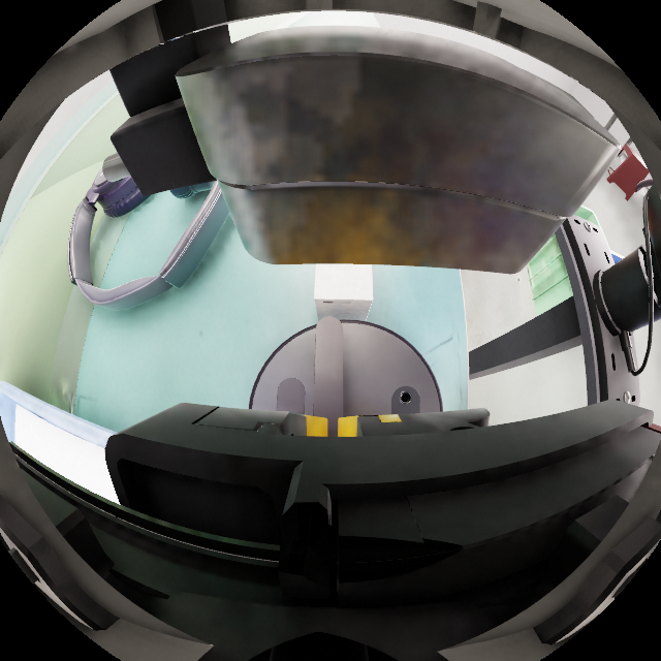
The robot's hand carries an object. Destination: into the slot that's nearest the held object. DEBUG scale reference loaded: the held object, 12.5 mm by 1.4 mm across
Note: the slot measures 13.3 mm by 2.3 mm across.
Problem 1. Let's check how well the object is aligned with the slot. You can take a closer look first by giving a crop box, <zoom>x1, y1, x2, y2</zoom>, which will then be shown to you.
<zoom>240, 270, 400, 430</zoom>
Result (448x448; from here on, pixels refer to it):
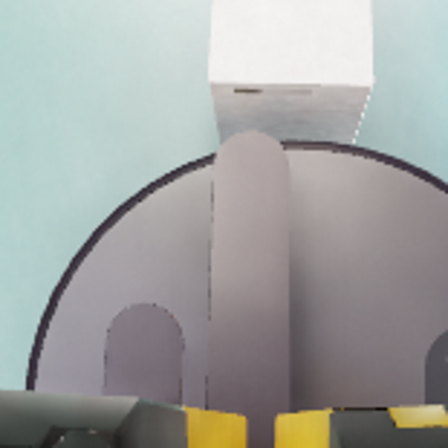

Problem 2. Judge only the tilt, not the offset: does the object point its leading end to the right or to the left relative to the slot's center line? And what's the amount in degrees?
1° left

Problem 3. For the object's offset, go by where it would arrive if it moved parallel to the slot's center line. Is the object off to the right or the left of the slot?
It's off to the left.

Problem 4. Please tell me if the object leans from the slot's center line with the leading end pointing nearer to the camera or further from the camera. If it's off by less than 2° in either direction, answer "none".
further

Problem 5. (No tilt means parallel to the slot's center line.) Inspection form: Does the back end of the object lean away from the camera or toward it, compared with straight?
The back end leans 5° toward the camera.

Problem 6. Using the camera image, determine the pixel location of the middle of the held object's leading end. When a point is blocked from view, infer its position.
[251, 132]

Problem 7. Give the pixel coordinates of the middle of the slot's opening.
[273, 91]

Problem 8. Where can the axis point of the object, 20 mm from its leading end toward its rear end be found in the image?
[250, 249]

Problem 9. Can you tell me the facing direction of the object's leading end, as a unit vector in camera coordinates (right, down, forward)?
[0.01, -0.93, 0.37]

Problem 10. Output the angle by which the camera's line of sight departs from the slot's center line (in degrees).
67

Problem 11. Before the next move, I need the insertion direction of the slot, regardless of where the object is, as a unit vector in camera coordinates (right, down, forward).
[0.03, -0.96, 0.29]

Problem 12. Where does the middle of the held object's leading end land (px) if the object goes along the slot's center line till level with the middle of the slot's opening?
[252, 91]
